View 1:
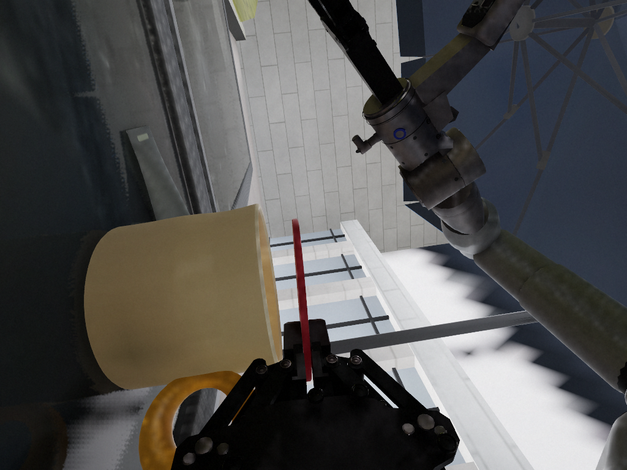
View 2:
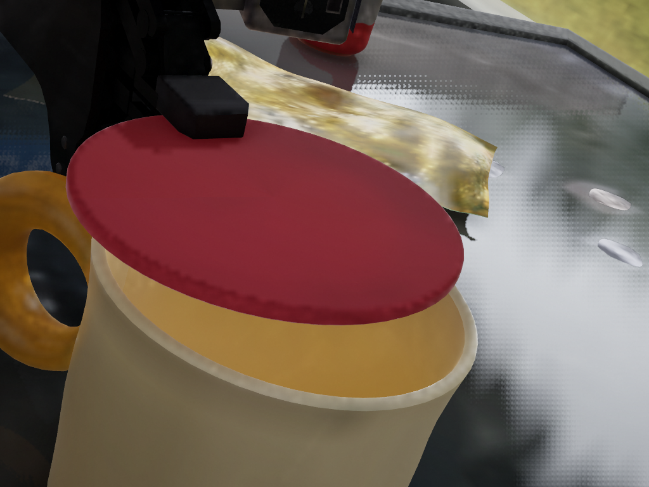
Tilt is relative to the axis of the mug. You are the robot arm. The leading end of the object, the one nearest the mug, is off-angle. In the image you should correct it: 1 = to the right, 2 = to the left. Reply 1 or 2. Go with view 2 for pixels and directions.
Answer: 2
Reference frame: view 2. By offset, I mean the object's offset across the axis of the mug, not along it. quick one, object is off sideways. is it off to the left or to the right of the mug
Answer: to the left
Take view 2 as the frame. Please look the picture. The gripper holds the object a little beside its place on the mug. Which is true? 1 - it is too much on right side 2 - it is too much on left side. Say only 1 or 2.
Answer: 2
